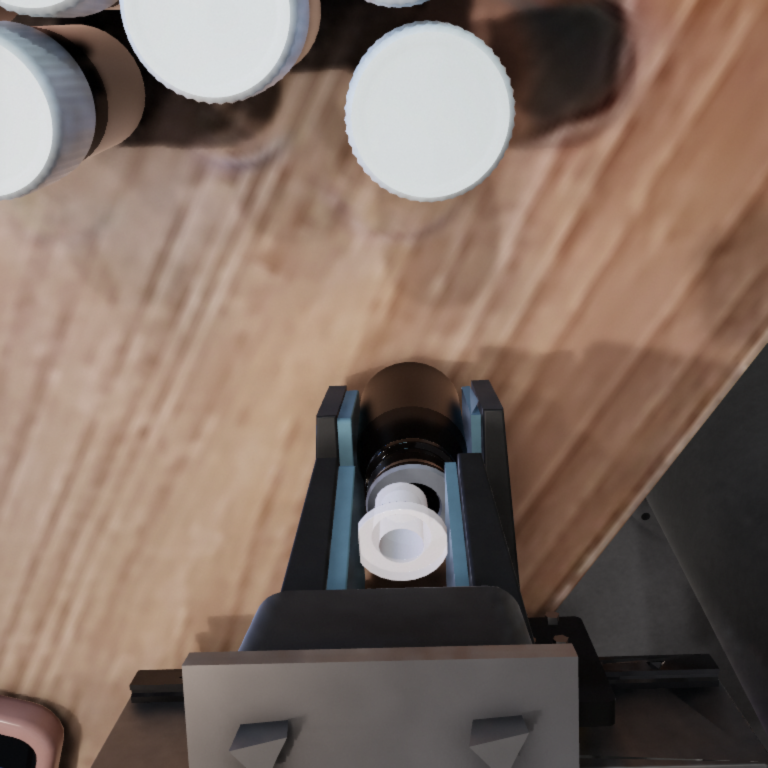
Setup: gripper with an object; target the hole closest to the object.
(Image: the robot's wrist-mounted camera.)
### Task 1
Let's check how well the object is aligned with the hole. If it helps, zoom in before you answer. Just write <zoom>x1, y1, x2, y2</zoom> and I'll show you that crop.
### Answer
<zoom>310, 390, 480, 560</zoom>
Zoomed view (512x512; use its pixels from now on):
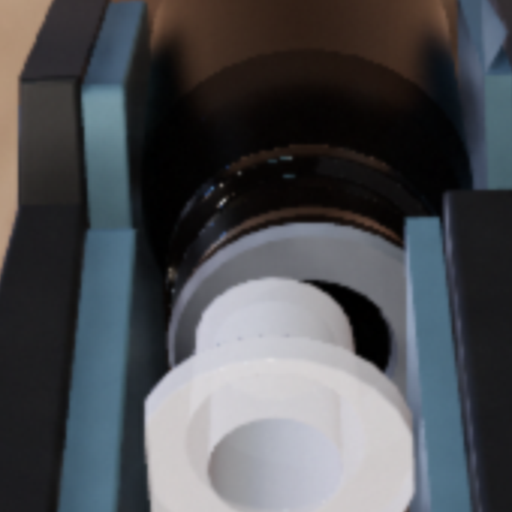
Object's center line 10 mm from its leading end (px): [275, 444]

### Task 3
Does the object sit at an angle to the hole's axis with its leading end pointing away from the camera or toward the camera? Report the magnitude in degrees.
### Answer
Toward, 5 degrees

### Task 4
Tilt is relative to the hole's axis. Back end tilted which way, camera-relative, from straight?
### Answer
Away from the camera.
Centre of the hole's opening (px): [310, 353]
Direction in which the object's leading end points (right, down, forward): [0.01, -0.50, 0.86]
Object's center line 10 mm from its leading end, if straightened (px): [275, 432]
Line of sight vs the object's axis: 39 degrees
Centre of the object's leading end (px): [274, 339]
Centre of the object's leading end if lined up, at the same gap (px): [312, 400]

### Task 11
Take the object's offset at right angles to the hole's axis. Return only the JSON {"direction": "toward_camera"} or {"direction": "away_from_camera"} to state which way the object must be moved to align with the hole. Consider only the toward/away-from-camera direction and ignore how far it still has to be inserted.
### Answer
{"direction": "away_from_camera"}

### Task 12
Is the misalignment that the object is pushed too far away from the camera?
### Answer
No
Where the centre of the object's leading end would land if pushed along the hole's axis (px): [273, 294]
